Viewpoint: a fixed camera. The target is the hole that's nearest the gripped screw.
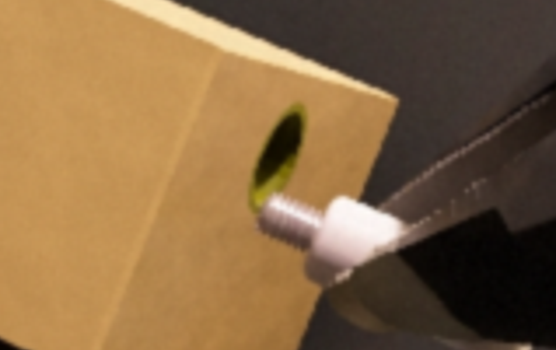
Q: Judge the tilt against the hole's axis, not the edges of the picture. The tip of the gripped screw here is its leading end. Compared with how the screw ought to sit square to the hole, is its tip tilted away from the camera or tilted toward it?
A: Toward it
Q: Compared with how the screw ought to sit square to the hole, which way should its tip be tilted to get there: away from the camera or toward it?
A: Away from the camera
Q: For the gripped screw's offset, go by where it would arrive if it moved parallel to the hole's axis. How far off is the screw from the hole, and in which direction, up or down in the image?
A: 4 mm down
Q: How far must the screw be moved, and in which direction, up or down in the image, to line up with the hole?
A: 4 mm up
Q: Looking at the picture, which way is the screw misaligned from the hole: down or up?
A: Down
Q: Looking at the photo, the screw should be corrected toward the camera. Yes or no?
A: No
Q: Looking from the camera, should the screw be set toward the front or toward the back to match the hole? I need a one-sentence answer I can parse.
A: It should be set toward the back.
